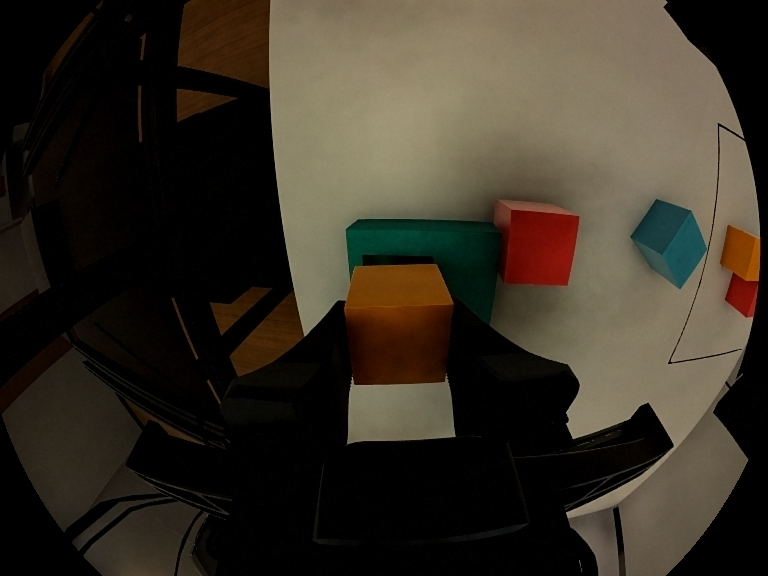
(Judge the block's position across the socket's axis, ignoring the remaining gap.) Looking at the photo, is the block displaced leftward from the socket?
No
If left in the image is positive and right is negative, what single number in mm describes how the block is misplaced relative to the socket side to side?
-1 mm
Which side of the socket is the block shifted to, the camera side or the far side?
The camera side, 4 mm.
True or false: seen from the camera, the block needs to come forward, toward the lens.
False
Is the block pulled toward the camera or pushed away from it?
pulled
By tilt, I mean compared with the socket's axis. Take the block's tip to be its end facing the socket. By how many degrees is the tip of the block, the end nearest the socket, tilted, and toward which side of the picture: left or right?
9° to the left
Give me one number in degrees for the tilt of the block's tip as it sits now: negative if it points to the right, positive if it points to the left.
+9°
